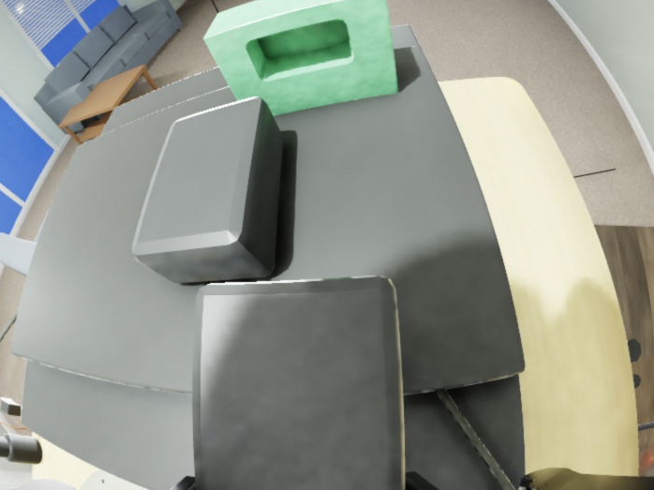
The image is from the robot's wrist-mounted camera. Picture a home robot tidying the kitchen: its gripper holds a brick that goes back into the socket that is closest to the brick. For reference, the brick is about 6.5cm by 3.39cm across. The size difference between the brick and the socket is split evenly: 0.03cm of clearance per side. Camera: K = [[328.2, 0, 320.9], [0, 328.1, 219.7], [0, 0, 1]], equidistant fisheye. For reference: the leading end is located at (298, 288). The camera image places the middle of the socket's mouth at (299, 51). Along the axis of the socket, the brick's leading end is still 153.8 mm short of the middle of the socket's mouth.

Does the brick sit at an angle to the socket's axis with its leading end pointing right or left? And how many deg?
Left, 1°
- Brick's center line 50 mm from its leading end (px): (300, 432)

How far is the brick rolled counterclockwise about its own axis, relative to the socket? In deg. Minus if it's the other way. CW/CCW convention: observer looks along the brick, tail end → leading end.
-6

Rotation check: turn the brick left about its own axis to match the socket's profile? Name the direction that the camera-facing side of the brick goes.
Yes
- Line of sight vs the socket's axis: 30°
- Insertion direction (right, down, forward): [-0.01, -0.86, 0.52]
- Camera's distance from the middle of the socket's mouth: 22.0 cm
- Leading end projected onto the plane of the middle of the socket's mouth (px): (305, 52)

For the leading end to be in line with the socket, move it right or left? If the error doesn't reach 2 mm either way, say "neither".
Left

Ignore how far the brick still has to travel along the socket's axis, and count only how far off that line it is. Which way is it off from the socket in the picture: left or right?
Right
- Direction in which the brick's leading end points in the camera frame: [-0.03, -0.91, 0.41]

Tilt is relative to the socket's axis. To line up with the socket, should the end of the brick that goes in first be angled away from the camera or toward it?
away

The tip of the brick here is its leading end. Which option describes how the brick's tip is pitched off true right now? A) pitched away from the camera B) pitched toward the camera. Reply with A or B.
B
